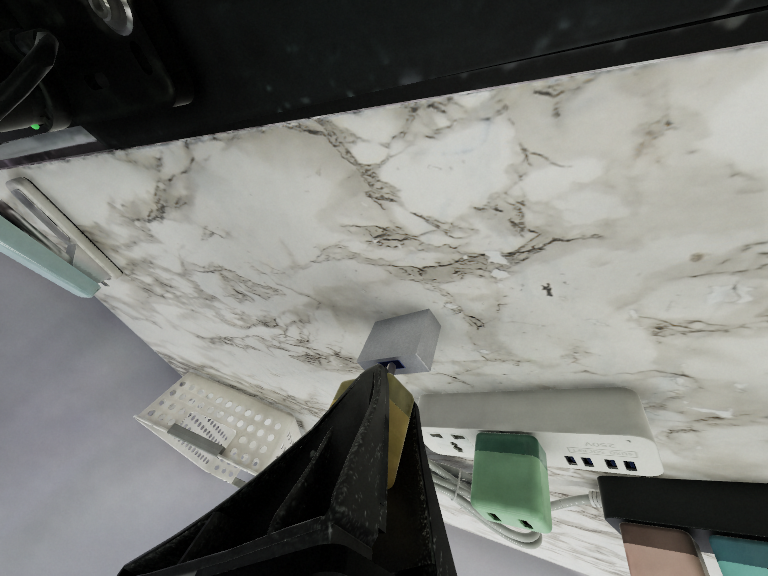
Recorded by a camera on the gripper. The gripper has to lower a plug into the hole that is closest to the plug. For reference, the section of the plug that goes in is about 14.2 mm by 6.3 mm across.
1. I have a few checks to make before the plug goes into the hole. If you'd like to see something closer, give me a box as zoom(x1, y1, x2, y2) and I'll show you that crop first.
zoom(340, 300, 440, 400)
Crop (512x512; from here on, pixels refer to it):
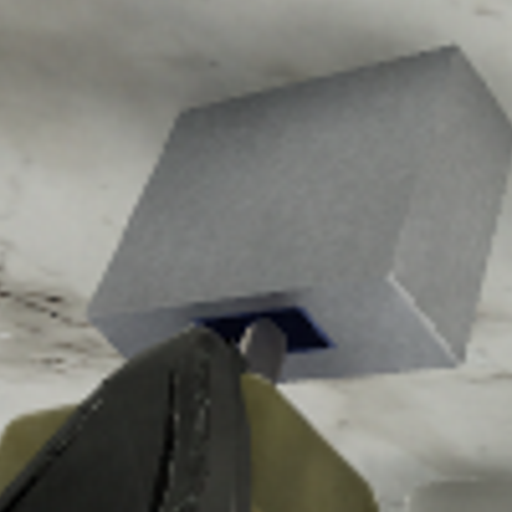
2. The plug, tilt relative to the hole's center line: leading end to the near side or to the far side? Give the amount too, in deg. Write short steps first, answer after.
If it were straight, the plug would be seen about 60° from end-on
It's seen about 57° from end-on
Its back end leans 60 - 57 = 3° to the near side, so its leading end points to the far side
=> far side, 3°
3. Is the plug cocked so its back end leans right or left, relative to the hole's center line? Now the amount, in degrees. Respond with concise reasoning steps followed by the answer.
Leading end at (232, 334)
10 mm back along its center line: (206, 405)
If it were straight, that would be at (204, 406)
The difference has a component of 1.3 px right
At about 8.66 px/mm, that's 1.3 / 8.66 = 0.2 mm
Its back end leans asin(0.2 / 10) = 1° that way, so its leading end points left
=> right, 1°
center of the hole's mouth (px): (263, 333)
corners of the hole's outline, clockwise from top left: (197, 321), (297, 308), (331, 347), (231, 357)
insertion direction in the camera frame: [0.32, -0.64, 0.70]
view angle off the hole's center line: 59°
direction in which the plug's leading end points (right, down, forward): [0.30, -0.62, 0.73]
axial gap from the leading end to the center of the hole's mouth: 1.6 mm
